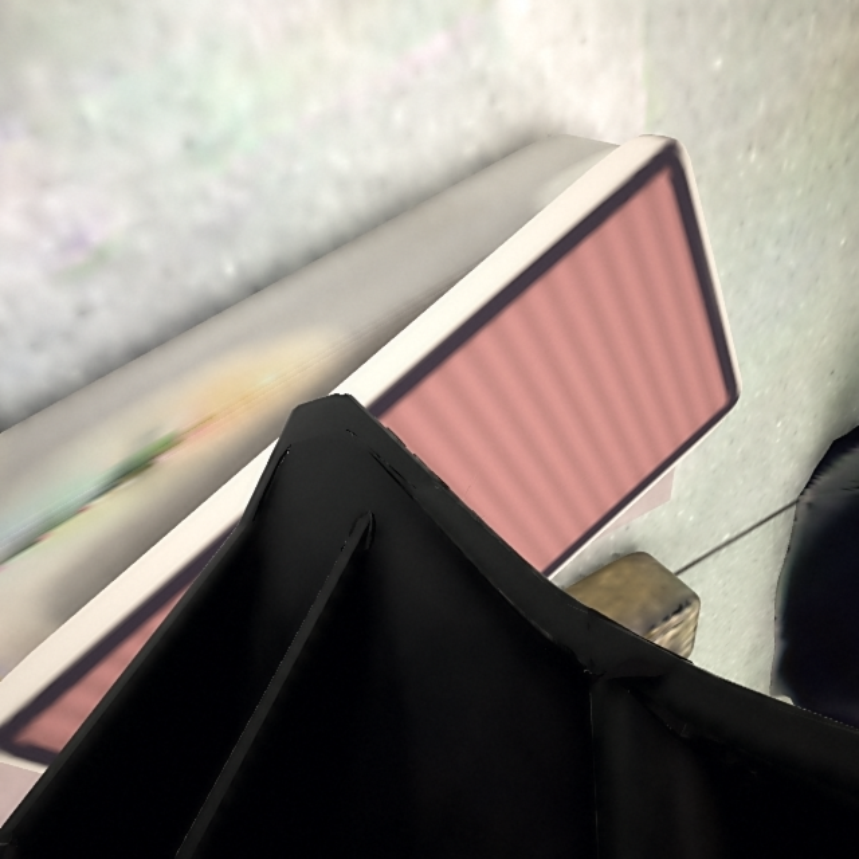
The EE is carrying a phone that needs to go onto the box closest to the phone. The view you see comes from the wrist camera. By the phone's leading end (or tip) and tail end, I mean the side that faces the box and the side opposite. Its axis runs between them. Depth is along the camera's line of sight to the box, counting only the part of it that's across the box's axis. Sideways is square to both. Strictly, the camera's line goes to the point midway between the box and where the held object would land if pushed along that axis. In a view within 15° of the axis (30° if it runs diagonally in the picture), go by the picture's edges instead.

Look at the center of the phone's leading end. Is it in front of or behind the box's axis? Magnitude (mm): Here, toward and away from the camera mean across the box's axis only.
in front, 3.5 mm
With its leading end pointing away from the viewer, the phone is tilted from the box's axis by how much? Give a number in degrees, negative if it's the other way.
1.0
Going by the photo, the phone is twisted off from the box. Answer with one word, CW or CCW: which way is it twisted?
CCW
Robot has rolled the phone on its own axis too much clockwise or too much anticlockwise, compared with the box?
anticlockwise
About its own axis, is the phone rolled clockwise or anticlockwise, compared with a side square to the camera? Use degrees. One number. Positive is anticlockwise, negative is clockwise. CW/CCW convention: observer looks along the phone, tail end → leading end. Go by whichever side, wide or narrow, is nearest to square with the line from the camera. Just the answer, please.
2.8
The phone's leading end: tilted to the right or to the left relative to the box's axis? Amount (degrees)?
right, 0.4 degrees
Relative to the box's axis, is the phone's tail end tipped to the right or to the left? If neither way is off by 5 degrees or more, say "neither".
neither
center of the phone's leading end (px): [425, 515]
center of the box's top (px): [404, 486]
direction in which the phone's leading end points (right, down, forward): [-0.47, -0.47, 0.75]
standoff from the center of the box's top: 15.1 mm
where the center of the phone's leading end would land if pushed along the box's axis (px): [395, 480]
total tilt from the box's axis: 1.1 degrees
